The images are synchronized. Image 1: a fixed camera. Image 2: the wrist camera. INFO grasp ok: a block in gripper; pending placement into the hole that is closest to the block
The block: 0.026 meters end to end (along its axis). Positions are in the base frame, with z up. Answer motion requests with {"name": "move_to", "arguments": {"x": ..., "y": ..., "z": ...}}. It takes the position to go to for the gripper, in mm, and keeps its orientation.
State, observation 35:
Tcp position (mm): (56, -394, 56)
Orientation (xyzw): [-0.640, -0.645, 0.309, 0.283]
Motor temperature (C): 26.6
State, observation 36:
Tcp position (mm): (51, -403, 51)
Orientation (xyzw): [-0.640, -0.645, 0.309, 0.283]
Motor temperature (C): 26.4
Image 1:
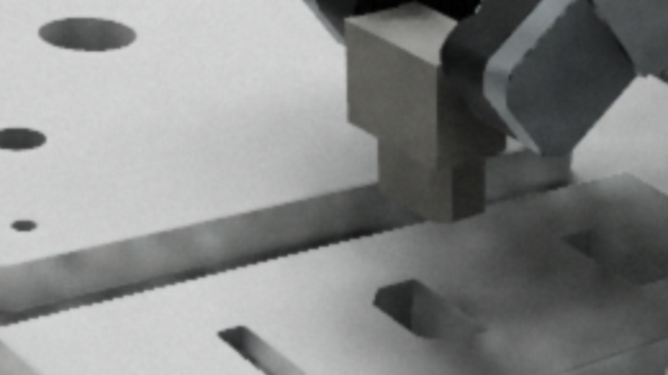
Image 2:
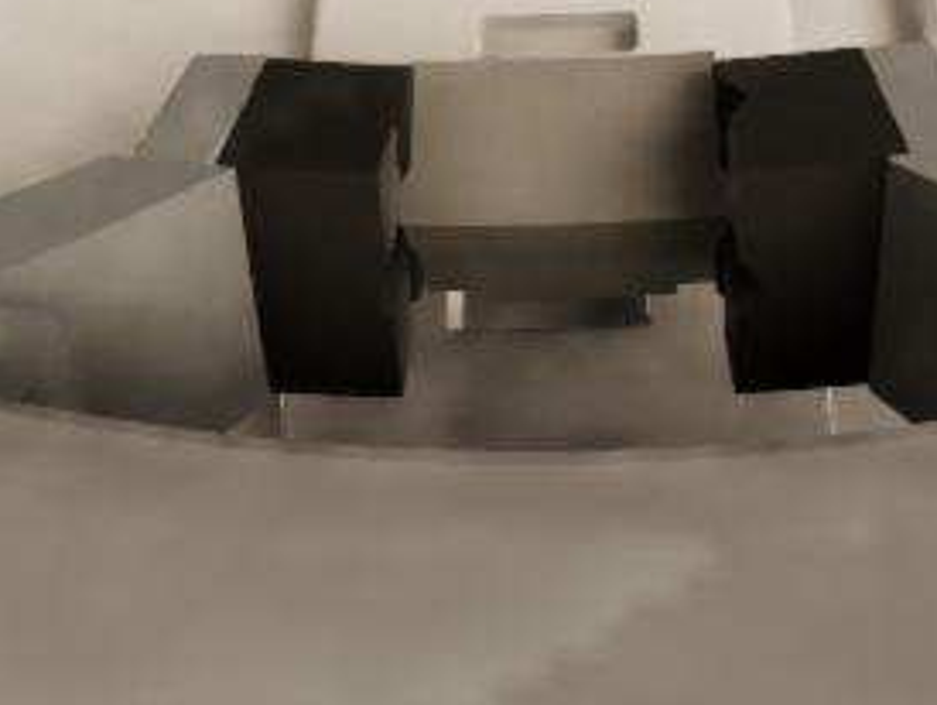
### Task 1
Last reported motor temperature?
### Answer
26.4 C
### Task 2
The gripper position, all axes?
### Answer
(51, -403, 51)
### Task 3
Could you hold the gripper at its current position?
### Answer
{"name": "move_to", "arguments": {"x": 51, "y": -403, "z": 51}}
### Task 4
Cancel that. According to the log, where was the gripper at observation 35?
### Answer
(56, -394, 56)
